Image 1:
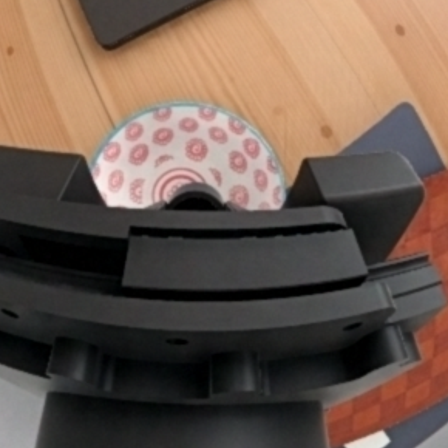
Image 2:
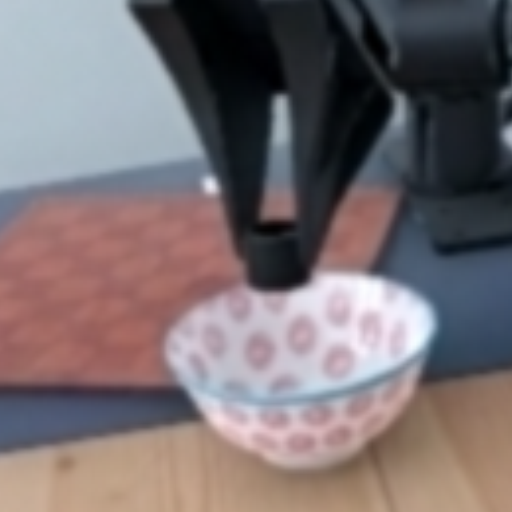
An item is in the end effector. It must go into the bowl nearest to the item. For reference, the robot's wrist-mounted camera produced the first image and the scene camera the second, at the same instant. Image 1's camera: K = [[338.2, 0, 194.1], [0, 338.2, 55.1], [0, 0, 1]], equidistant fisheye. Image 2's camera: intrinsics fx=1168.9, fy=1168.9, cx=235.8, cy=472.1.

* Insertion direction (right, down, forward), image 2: [0.14, 0.82, 0.55]
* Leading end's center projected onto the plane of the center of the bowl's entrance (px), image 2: [284, 328]
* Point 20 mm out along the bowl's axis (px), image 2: [294, 288]
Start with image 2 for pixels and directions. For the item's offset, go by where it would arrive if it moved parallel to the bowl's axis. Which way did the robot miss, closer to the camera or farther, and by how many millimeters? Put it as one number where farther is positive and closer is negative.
+3.5 mm
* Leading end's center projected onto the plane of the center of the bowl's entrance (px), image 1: [196, 203]
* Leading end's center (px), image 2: [279, 283]
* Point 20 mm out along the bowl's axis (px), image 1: [181, 207]
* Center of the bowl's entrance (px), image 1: [183, 202]
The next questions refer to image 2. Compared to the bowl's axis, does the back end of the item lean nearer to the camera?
No
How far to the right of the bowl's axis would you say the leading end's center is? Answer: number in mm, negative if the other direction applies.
-6.5
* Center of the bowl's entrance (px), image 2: [299, 329]
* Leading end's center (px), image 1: [196, 208]
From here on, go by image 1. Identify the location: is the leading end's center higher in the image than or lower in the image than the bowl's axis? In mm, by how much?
Lower, 0.4 mm
